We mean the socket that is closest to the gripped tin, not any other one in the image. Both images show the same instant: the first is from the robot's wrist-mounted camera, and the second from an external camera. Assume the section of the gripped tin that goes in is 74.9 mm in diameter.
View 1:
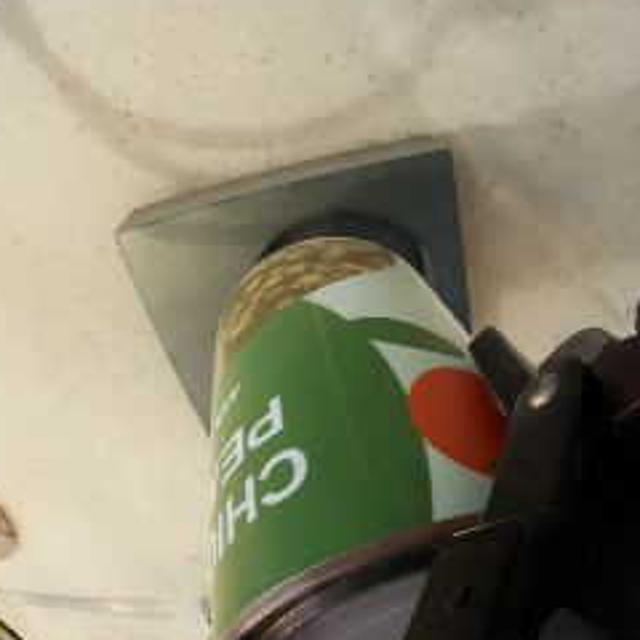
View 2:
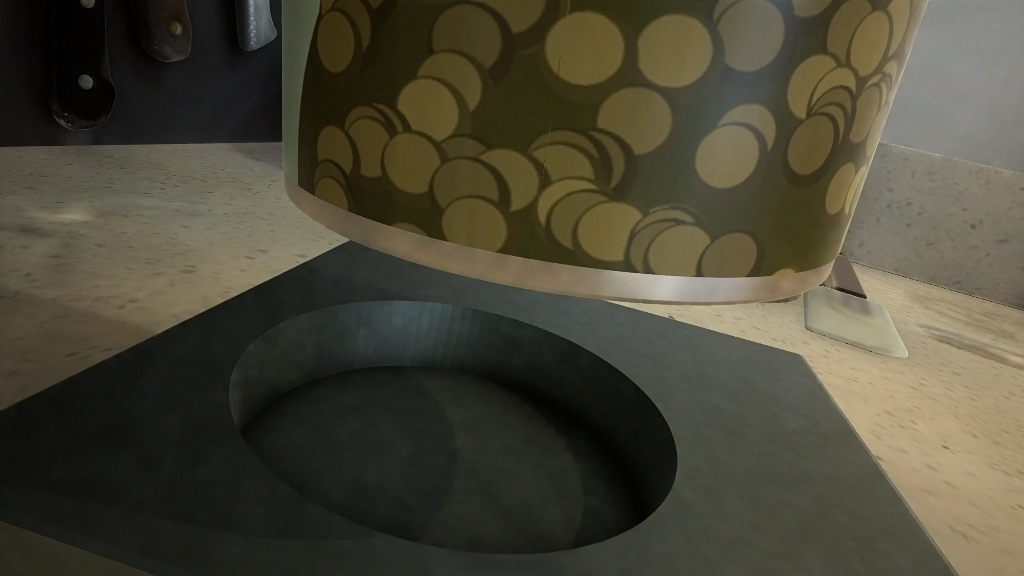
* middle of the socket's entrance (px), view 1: [343, 299]
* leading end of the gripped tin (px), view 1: [329, 343]
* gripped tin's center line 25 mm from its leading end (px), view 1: [343, 385]
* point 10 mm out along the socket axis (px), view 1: [346, 311]
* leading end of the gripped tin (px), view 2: [555, 203]
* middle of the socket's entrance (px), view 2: [465, 388]
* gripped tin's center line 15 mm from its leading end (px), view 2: [572, 97]
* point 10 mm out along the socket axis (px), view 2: [477, 337]
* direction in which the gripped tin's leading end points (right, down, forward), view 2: [-0.13, 0.92, 0.36]
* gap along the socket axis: 37 mm
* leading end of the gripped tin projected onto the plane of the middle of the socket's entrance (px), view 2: [501, 414]
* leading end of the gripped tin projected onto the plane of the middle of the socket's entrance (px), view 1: [321, 292]
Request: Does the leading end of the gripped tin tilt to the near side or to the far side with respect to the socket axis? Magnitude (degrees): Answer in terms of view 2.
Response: 2.2° to the far side
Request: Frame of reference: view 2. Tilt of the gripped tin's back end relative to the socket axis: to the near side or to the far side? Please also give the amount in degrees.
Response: 2.2° to the near side
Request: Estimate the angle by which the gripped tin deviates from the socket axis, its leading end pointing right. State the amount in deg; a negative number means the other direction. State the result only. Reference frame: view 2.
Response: 4.9
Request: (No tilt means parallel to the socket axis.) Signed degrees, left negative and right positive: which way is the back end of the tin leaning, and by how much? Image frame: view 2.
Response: -4.9°
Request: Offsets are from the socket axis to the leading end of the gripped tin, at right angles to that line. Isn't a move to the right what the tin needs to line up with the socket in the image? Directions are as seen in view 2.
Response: No
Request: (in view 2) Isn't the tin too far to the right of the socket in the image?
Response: Yes
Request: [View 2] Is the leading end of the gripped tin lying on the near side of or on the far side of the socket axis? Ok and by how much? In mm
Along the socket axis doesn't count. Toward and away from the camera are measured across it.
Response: 6 mm to the near side
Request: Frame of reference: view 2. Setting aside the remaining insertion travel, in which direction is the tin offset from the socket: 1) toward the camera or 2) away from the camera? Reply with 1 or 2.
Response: 1
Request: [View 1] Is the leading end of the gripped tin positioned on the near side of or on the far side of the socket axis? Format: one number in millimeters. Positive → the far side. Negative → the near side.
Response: -5
